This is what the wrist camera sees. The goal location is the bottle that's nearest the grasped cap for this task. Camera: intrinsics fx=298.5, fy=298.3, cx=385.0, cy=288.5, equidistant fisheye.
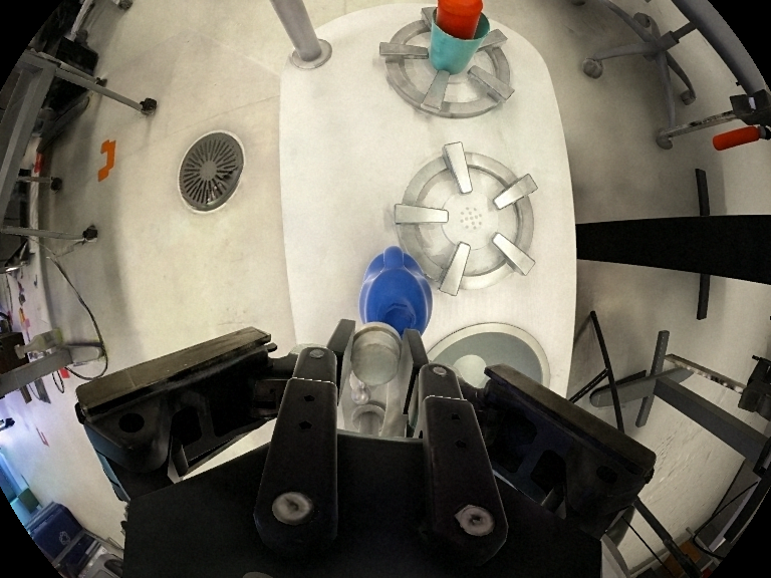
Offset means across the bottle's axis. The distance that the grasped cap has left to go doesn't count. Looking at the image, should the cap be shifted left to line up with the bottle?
No
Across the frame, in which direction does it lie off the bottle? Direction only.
left
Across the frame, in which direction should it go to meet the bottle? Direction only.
right
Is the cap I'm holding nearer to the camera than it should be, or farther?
It's farther than it should be.
